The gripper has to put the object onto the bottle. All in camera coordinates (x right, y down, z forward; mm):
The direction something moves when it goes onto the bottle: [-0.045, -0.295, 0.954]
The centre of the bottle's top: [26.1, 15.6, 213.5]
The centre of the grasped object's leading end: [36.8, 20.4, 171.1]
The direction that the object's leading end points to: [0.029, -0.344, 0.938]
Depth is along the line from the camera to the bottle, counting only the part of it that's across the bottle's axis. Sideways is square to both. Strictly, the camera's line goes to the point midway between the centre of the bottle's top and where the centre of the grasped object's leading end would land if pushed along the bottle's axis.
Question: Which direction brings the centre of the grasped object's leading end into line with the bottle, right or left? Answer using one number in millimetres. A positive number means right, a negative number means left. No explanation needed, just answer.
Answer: -11.5
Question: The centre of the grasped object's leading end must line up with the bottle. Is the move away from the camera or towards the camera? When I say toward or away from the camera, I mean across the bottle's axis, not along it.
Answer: away
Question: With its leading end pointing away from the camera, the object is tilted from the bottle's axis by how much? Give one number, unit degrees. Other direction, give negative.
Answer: -1
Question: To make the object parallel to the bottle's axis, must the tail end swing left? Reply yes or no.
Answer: no
